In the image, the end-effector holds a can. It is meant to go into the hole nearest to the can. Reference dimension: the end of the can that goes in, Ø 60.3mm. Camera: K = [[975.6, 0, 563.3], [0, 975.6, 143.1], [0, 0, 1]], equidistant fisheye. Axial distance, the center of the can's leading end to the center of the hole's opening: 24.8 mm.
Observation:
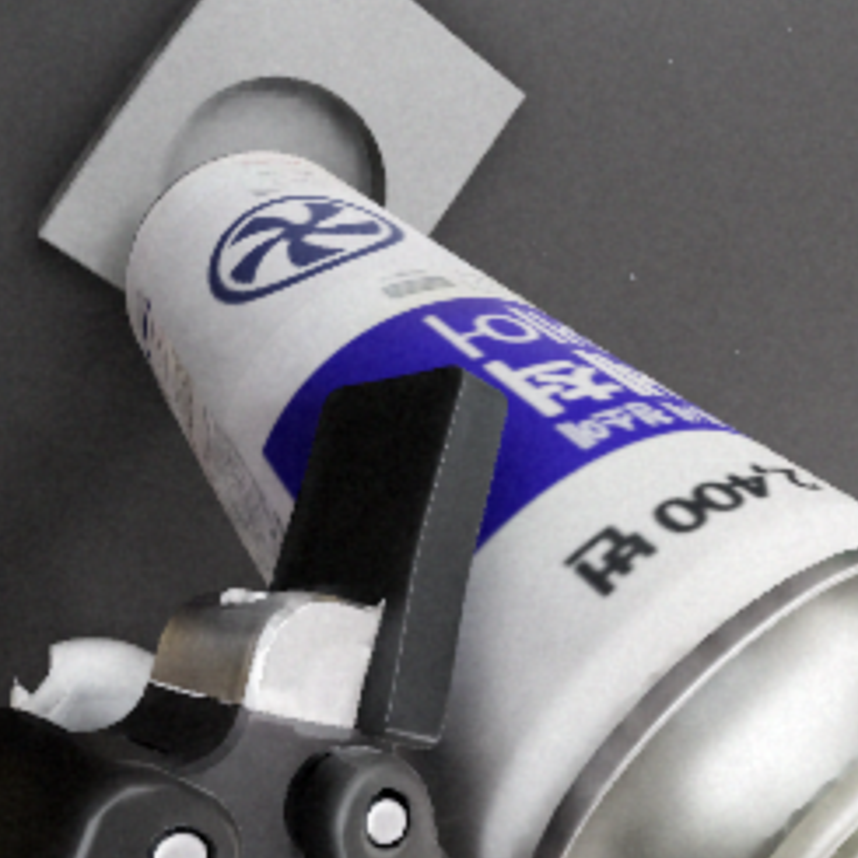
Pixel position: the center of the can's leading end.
[247, 273]

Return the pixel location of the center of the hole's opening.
[274, 196]

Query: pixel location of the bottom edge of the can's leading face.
[254, 385]

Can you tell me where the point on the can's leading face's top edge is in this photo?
[243, 151]

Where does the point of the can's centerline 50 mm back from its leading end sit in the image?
[324, 359]

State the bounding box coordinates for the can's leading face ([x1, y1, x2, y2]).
[125, 150, 361, 386]

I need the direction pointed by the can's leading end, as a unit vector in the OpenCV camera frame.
[-0.56, -0.21, 0.80]

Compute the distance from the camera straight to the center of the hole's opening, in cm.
25.3 cm

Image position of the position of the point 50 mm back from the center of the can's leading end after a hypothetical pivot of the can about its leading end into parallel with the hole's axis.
[297, 341]

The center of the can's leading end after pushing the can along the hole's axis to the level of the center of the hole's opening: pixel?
[230, 249]

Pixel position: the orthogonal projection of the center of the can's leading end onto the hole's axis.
[296, 215]

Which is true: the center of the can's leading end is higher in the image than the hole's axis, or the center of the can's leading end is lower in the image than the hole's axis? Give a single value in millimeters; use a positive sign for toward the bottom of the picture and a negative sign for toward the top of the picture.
12.7

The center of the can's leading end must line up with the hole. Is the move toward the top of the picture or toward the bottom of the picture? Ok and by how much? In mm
Up, 12.7 mm

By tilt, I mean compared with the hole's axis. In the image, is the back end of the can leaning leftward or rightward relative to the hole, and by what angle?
Rightward, 6°

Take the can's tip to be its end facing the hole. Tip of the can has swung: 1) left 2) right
1

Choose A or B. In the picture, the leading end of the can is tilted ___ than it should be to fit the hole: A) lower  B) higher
B

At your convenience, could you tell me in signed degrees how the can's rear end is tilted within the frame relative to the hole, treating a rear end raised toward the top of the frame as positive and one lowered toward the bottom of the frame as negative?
-5°
